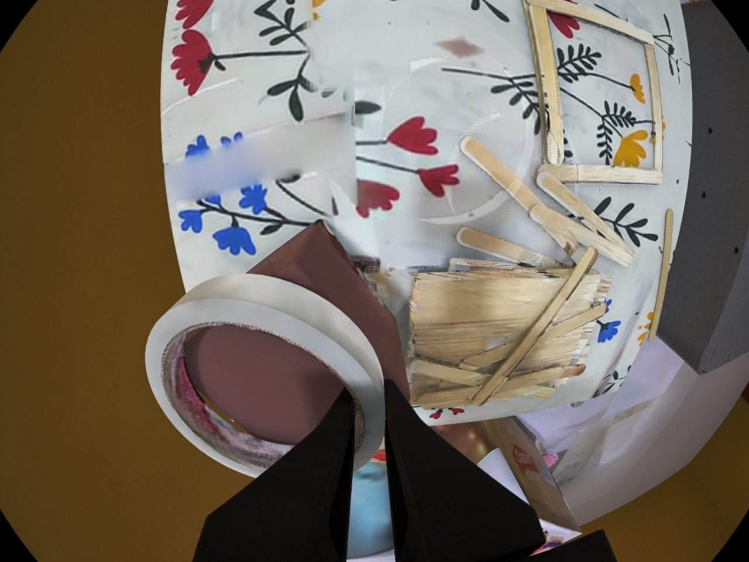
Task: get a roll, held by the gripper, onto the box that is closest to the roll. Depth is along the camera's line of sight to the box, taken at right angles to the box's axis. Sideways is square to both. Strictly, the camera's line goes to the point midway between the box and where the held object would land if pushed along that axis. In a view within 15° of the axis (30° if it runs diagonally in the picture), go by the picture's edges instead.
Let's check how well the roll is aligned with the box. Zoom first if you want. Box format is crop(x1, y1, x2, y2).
crop(50, 80, 510, 540)
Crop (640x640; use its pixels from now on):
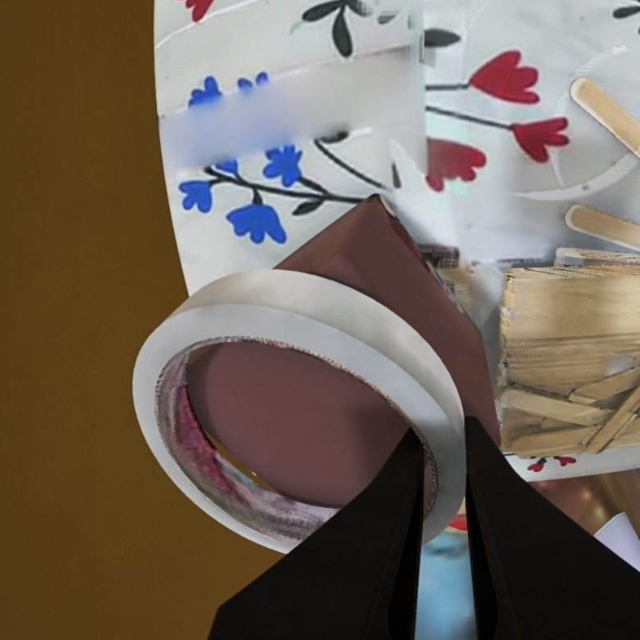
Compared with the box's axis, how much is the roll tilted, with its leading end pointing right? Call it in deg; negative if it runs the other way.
1
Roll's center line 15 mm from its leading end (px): (289, 464)
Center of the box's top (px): (320, 428)
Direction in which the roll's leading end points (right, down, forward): [-0.02, -0.40, 0.91]
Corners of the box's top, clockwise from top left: (161, 391), (338, 255), (503, 449), (316, 523)
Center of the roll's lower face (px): (303, 427)
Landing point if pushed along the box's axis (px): (305, 421)
